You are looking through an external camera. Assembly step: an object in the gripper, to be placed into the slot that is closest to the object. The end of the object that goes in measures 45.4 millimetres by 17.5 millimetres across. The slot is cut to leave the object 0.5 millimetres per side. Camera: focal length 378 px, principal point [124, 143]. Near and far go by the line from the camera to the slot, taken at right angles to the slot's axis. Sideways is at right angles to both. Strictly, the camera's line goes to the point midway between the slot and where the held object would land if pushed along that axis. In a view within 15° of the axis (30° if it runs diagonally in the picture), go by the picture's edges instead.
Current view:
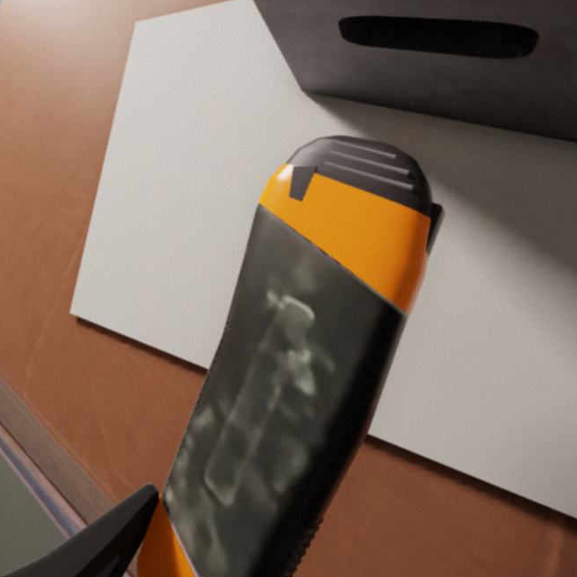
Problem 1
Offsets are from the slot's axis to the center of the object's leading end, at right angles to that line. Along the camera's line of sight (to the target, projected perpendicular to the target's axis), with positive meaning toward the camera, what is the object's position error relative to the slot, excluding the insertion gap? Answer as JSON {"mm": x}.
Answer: {"mm": -4.3}

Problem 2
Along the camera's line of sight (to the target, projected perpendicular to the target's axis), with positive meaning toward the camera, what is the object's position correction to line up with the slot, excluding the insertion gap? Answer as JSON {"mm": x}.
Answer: {"mm": 4.3}

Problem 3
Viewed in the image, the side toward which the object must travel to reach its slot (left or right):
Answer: Right

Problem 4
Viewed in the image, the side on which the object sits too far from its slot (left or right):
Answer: Left

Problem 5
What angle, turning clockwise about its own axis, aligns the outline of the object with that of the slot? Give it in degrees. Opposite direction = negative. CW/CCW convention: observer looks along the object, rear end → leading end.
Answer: +8

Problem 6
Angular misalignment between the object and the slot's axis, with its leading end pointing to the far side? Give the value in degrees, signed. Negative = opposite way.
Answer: +1

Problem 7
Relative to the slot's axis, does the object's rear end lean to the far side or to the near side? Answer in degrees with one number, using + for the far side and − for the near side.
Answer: -1

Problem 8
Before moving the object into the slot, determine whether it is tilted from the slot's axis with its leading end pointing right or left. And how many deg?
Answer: 1 degree left
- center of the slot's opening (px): [424, 35]
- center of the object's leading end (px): [367, 146]
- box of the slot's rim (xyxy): [338, 15, 537, 58]
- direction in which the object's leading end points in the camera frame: [0.42, -0.90, 0.09]
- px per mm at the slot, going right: 4.2
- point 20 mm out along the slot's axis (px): [398, 97]

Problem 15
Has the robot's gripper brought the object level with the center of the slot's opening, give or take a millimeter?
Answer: no
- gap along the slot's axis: 35.1 mm
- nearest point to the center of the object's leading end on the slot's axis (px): [378, 144]
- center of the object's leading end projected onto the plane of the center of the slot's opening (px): [411, 41]
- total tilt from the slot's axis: 1 degree
